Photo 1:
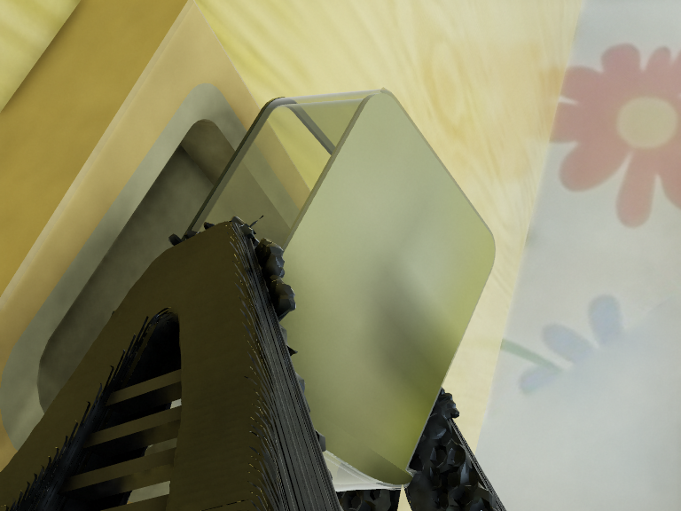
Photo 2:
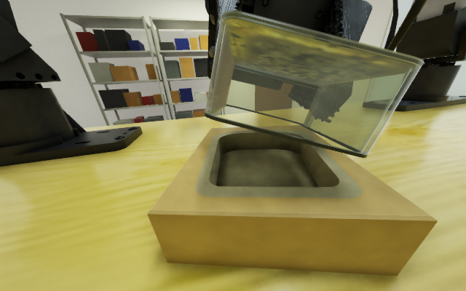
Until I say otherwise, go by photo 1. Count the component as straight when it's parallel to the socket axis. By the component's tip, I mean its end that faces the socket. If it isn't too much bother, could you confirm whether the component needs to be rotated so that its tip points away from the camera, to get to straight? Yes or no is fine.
No
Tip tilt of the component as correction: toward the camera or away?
As correction, the tip should be tilted 17° toward the camera.
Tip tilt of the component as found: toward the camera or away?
As found, the tip is tilted 17° away from the camera.
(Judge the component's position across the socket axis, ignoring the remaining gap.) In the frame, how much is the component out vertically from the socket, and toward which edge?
6.5 mm, toward the top edge
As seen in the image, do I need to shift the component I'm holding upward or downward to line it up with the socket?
downward
